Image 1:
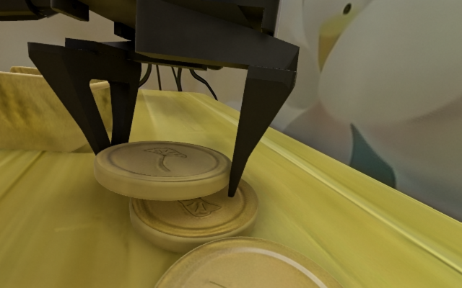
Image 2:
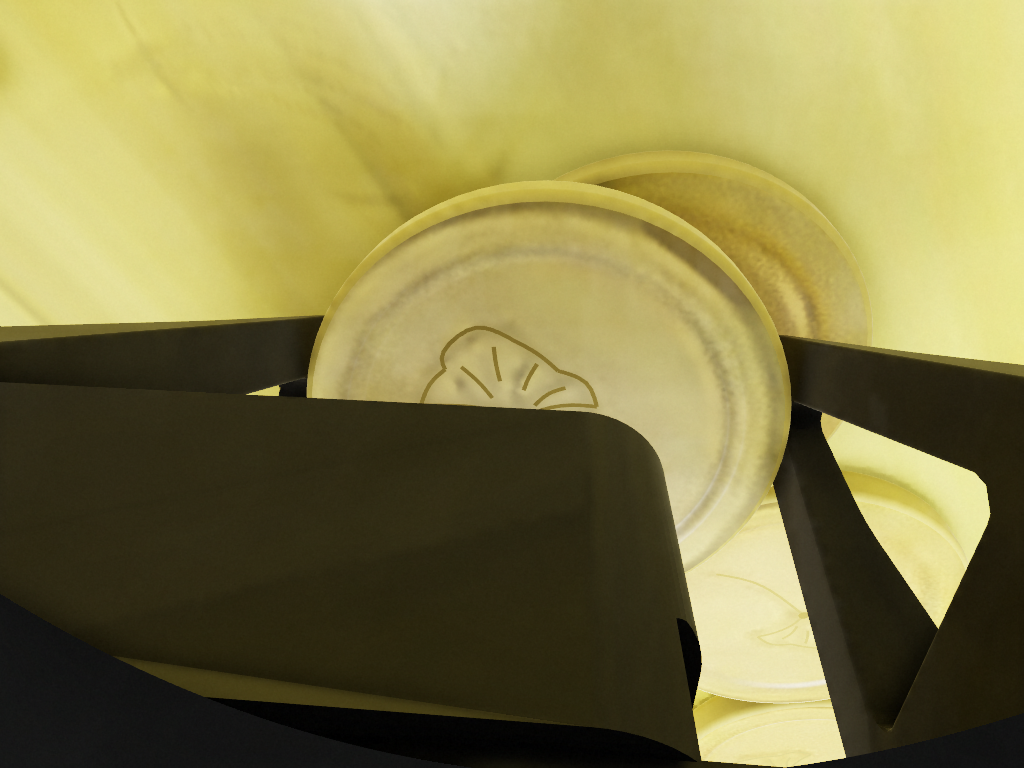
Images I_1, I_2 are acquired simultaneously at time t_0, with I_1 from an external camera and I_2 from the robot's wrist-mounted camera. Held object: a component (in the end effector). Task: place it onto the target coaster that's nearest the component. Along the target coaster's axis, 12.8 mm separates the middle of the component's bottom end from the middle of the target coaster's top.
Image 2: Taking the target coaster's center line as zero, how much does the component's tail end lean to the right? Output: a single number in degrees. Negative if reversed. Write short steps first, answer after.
Leading end at [543, 409]
10 mm back along its center line: [542, 440]
If it were straight, that would be at [541, 445]
The difference has a component of 1.4 px to the right
At about 6.1 px/mm, that's 1.4 / 6.1 = 0.2 mm
Its tail end leans asin(0.2 / 10) = 1° that way, so its leading end points to the left
Answer: +1

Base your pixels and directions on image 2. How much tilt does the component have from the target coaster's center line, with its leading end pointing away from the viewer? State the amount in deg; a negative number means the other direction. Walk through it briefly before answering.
If it were straight, the component would be seen about 36° from end-on
It's seen about 30° from end-on
Its tail end leans 36 - 30 = 6° toward the viewer, so its leading end points away from the viewer
Answer: +6

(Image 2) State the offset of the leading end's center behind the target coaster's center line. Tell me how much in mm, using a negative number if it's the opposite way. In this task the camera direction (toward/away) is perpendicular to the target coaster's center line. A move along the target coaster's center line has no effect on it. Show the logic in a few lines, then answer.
Image 2: leading end at [543, 409], target coaster at [651, 374]
Image 1: leading end at [168, 170], target coaster at [198, 193]
Let g be the gap along the axis, d the offset away from image 2's camera, and s the offset to the right in image 2
s ≈ -19.7 mm
In image 2 it looks 3.2 mm out along the axis: 0.56 g + 0.82 d + 0.11 s = 3.2
In image 1 it looks 13.5 mm out along the axis: 0.84 g - 0.53 d - 0.08 s = 13.5
Solving: g = 12.8 mm, d = -2.2 mm
Answer: -2.2
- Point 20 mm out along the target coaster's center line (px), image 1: [199, 164]
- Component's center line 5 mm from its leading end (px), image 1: [169, 162]
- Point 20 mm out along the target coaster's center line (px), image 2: [661, 441]
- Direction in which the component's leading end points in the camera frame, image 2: [0.07, -0.47, 0.88]
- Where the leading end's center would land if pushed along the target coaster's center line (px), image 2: [547, 369]
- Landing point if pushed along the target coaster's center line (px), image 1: [168, 187]
